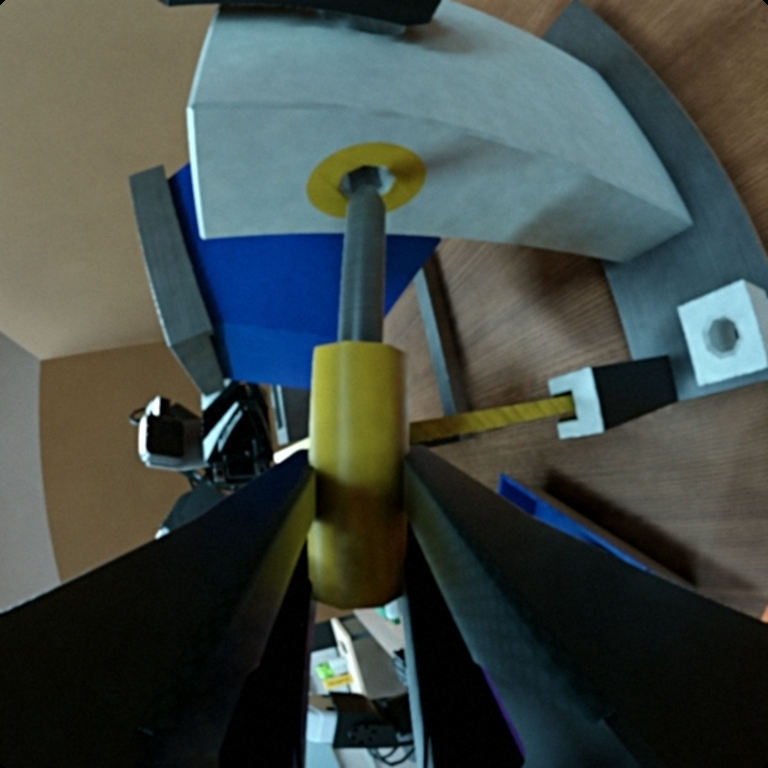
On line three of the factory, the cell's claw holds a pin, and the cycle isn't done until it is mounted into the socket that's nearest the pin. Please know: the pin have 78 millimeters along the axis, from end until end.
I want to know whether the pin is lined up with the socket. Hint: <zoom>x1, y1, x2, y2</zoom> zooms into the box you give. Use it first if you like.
<zoom>280, 120, 460, 300</zoom>
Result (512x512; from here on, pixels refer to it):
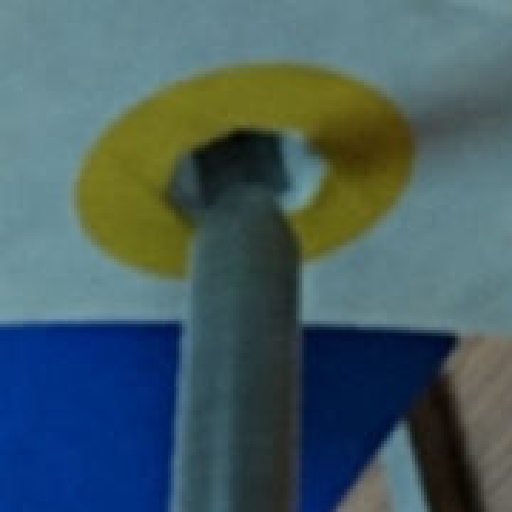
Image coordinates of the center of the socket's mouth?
(246, 184)
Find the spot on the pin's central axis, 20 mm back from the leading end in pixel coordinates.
(237, 430)
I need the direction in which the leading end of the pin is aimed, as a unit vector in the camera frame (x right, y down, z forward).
[0.02, -0.98, 0.17]
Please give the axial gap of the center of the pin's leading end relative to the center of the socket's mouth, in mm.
2 mm
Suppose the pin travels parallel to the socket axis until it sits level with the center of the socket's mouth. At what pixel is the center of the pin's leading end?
(245, 181)
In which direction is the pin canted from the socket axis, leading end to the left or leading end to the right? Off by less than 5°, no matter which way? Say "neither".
right
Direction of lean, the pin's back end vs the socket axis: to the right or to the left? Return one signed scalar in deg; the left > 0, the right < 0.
12
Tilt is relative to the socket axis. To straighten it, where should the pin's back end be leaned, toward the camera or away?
It should be leaned away from the camera.
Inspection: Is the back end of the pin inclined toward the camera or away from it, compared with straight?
The back end is inclined 2° toward the camera.
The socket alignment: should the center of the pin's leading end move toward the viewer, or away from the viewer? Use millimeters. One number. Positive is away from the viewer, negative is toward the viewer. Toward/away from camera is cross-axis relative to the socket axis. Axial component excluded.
0
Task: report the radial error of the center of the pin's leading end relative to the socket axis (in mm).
0 mm
